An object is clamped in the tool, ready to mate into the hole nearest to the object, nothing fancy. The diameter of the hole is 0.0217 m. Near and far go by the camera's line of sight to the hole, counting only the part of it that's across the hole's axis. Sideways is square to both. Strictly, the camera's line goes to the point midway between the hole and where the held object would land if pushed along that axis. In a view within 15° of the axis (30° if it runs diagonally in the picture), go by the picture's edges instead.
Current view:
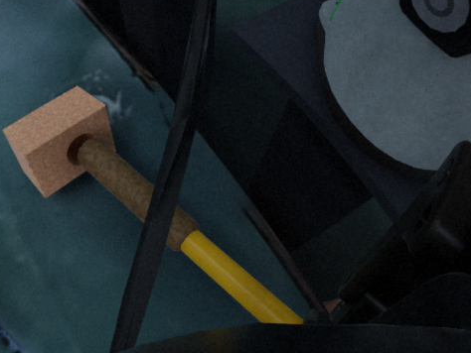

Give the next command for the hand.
Shift the object 2.1 mm down in the image. Then slide it straight in.
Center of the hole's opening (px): [82, 149]
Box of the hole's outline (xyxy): [66, 133, 97, 165]
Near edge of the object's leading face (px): [81, 143]
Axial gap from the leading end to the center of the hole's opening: 3.0 mm
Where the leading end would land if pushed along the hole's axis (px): [85, 147]
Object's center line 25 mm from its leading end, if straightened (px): [113, 172]
